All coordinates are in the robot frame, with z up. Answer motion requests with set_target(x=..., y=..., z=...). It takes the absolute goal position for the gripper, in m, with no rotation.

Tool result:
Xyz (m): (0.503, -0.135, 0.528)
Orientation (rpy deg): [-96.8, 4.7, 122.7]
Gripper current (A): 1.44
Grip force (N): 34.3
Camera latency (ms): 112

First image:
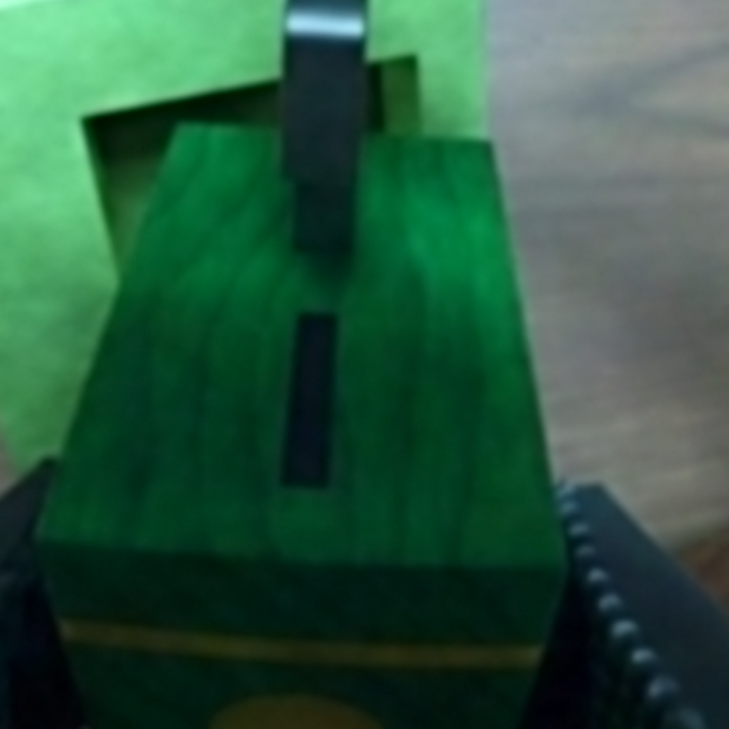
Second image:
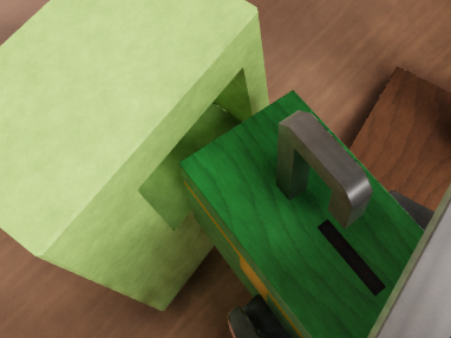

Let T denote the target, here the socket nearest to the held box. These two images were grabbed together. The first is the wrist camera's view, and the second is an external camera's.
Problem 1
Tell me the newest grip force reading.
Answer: 34.3 N
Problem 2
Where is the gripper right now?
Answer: (0.503, -0.135, 0.528)
